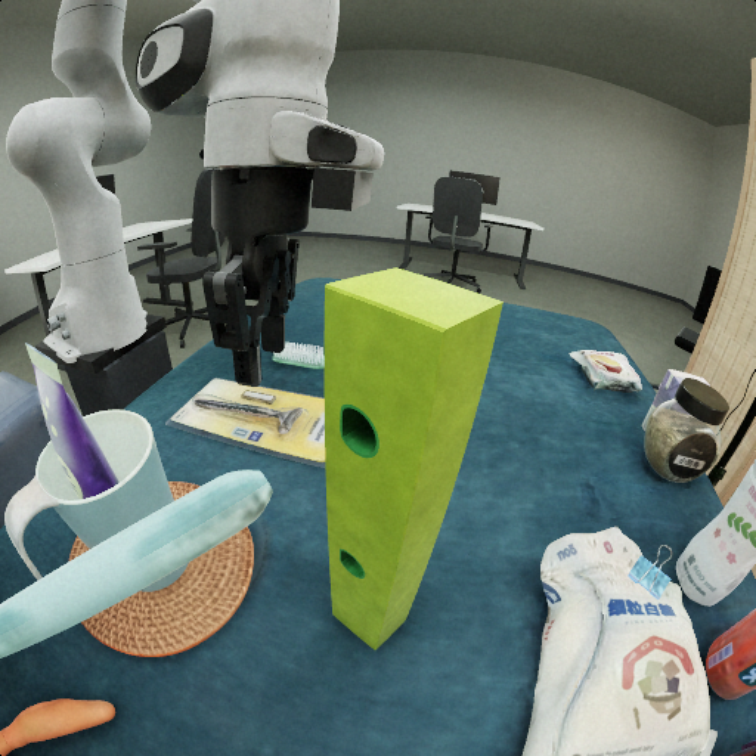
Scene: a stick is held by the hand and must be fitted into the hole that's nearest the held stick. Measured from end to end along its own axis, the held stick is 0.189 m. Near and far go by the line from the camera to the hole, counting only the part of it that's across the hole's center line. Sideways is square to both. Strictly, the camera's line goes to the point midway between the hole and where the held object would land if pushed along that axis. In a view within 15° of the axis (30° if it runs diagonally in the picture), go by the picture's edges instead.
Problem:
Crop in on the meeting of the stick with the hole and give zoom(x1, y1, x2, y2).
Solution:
zoom(90, 350, 430, 690)
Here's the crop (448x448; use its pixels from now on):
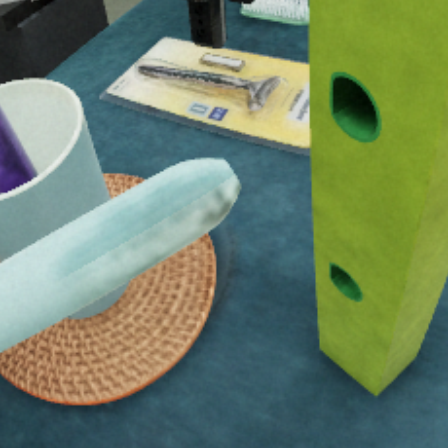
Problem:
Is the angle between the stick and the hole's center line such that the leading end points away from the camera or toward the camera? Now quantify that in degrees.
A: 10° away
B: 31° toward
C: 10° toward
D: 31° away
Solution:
C
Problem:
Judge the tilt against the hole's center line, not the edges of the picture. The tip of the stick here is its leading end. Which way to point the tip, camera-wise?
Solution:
Away from the camera.
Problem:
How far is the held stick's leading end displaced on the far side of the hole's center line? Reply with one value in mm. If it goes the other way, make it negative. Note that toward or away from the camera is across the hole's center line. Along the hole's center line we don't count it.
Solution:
+4.6
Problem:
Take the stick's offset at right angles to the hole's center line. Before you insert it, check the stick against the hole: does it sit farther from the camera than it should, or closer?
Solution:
Farther
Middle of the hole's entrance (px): [351, 108]
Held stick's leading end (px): [232, 173]
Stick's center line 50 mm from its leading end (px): [22, 295]
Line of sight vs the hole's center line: 56°
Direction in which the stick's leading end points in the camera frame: [0.74, -0.42, 0.52]
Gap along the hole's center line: 29.7 mm
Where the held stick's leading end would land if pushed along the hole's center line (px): [338, 109]
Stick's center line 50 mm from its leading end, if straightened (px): [11, 300]
